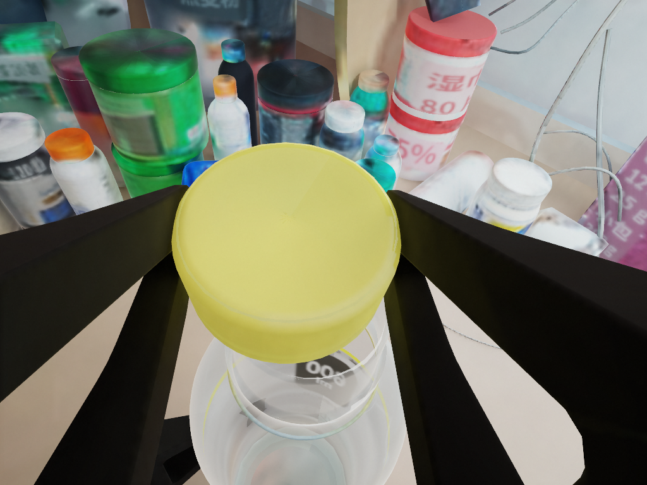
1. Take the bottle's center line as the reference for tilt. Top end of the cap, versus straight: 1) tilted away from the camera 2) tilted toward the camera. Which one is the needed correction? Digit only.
1

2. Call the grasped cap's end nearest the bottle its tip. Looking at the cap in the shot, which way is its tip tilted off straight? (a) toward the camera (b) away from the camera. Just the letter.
b

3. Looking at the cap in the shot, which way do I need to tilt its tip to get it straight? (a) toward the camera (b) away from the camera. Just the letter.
a

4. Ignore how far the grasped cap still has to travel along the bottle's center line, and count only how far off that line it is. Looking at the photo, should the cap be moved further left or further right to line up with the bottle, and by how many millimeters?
Further right, 5.3 mm

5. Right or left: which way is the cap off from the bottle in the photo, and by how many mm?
Left, 5.3 mm

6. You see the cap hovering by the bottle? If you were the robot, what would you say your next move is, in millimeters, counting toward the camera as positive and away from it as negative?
+4.0 mm

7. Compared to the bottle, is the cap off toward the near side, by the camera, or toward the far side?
Toward the far side, 4.0 mm.
